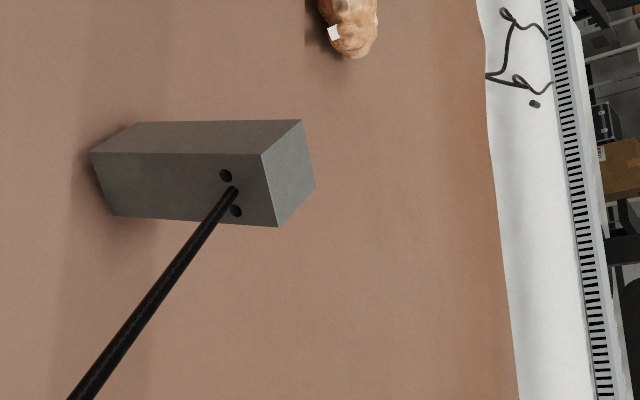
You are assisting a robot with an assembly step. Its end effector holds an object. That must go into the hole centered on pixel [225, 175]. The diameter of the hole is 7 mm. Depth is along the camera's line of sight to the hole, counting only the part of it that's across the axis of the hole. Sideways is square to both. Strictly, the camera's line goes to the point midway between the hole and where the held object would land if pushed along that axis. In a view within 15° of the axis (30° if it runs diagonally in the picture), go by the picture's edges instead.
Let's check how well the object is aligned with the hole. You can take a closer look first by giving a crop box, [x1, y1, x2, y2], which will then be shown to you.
[180, 150, 280, 250]
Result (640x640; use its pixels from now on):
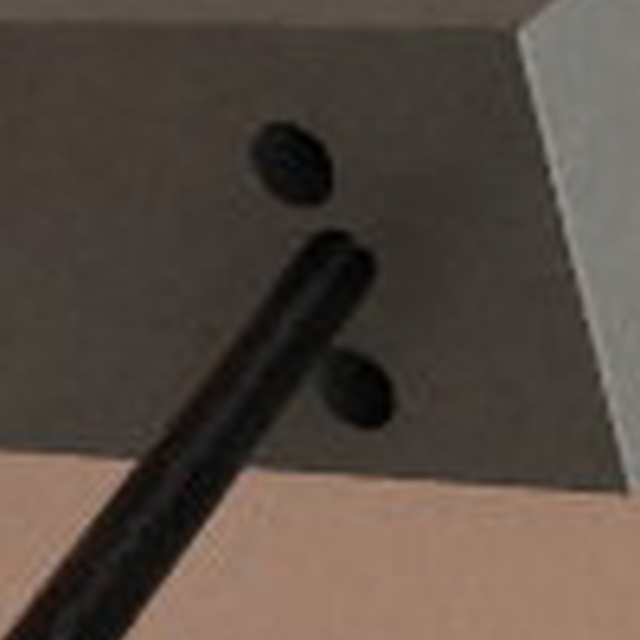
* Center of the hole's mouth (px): x=292, y=165
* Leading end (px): x=337, y=266
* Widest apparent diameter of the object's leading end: 81 px
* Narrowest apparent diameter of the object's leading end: 71 px
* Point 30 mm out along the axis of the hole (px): x=53, y=368
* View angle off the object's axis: 29°
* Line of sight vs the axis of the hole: 44°
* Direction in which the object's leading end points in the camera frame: [0.16, -0.40, 0.90]

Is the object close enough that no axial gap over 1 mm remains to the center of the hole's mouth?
No
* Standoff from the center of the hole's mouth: 4.9 mm
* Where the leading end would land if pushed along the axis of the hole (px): x=373, y=234

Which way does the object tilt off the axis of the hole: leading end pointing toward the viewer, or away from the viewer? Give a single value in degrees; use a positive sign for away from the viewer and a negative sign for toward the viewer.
+16

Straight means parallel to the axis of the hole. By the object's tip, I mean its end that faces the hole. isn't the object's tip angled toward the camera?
no

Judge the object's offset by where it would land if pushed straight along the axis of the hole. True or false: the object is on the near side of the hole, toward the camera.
True

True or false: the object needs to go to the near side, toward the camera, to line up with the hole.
False
